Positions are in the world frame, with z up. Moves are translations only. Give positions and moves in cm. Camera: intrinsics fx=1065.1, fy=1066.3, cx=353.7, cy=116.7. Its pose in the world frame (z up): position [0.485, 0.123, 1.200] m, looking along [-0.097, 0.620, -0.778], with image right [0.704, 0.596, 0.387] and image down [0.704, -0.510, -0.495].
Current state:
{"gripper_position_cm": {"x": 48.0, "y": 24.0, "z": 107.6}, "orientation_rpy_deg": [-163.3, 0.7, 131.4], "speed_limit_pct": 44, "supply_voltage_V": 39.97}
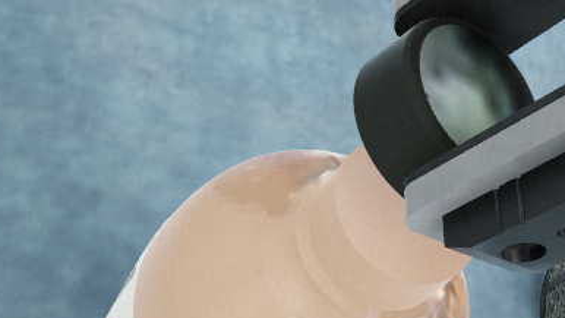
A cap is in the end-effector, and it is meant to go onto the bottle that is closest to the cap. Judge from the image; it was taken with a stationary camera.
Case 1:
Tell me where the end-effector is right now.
{"x": 48.0, "y": 24.0, "z": 107.6}
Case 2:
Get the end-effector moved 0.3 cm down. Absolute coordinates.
{"x": 48.0, "y": 24.0, "z": 107.3}
